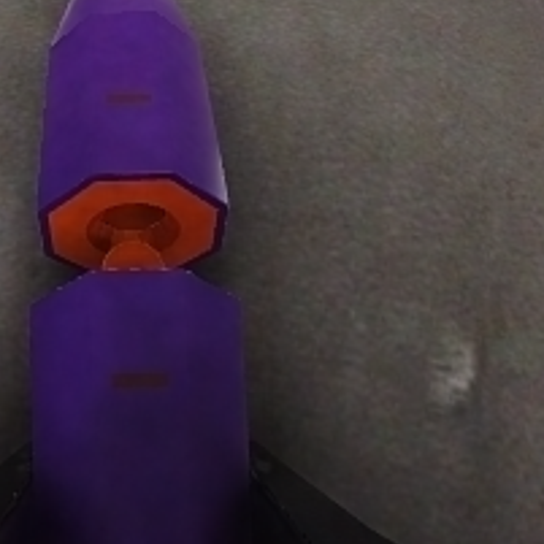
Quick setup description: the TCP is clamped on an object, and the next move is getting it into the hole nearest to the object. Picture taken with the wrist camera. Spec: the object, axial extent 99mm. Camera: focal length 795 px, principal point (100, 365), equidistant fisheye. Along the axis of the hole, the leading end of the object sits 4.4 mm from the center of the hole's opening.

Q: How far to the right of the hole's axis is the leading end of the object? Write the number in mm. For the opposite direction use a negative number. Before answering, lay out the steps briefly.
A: Leading end at (131, 246), hole at (133, 230)
Gap along the axis ≈ 4.4 mm
Pushed straight in, it lands at (130, 226)
Its miss has a component of 1.9 px to the left
Scale that way ≈ 5.51 px/mm
Offset = 1.9 / 5.51 = 0.3 mm
Answer: -0.3

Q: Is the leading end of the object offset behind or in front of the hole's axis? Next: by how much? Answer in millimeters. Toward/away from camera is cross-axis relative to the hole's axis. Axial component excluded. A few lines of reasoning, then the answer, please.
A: Leading end at (131, 246), hole at (133, 230)
Gap along the axis ≈ 4.4 mm
Pushed straight in, it lands at (130, 226)
Its miss has a component of 5.0 px toward the viewer
Scale that way ≈ 3.09 px/mm
Offset = 5.0 / 3.09 = 1.6 mm
Answer: in front, 1.6 mm
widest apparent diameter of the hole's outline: 90 px
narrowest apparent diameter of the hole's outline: 50 px
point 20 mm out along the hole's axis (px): (137, 328)
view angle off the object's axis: 57°
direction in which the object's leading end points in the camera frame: [-0.02, -0.91, 0.41]
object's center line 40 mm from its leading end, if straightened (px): (140, 462)
